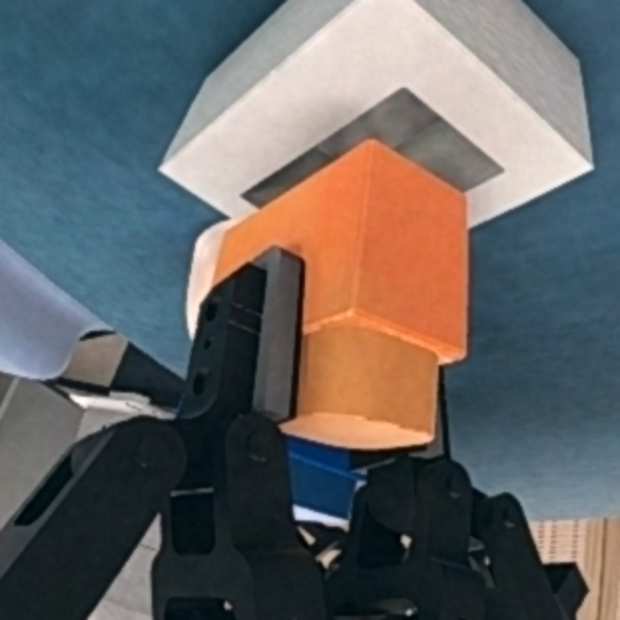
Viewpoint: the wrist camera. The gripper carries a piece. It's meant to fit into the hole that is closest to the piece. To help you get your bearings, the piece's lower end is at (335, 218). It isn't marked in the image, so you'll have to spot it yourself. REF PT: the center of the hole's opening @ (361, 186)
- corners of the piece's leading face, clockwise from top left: (223, 232), (371, 137), (468, 196), (310, 273)
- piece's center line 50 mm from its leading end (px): (306, 410)
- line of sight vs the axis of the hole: 52.3°
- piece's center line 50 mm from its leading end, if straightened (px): (285, 403)
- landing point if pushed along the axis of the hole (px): (343, 188)

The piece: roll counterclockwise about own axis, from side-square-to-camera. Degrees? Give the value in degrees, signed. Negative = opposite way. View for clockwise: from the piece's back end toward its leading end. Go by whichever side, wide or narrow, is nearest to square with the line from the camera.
-34.8

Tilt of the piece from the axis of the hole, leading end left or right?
left

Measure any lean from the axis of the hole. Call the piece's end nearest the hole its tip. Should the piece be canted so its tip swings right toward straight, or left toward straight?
Right

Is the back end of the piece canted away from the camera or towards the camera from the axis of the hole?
away

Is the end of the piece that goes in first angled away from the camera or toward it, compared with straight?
toward

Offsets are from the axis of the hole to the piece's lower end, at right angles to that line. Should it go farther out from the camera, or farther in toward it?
Farther in toward the camera, 2.8 mm.

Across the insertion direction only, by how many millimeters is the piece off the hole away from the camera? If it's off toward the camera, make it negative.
+2.8 mm
